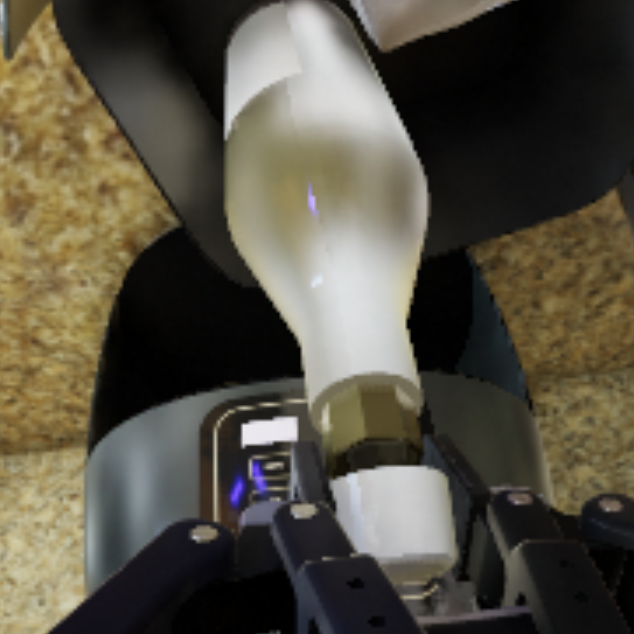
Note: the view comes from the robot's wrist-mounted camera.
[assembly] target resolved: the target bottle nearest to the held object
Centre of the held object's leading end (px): [382, 491]
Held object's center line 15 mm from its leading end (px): [389, 553]
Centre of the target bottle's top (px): [375, 463]
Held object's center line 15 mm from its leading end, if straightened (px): [391, 548]
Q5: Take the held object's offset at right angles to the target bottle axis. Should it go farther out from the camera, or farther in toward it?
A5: Farther out from the camera, 7 mm.
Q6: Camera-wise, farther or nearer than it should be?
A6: Nearer
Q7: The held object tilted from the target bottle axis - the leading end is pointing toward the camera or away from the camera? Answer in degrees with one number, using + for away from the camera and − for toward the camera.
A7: -11
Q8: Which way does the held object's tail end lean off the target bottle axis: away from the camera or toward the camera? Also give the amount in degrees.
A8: Away, 11°
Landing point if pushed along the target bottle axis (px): [375, 447]
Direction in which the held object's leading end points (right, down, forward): [-0.03, -0.86, 0.51]
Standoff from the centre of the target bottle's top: 12 mm
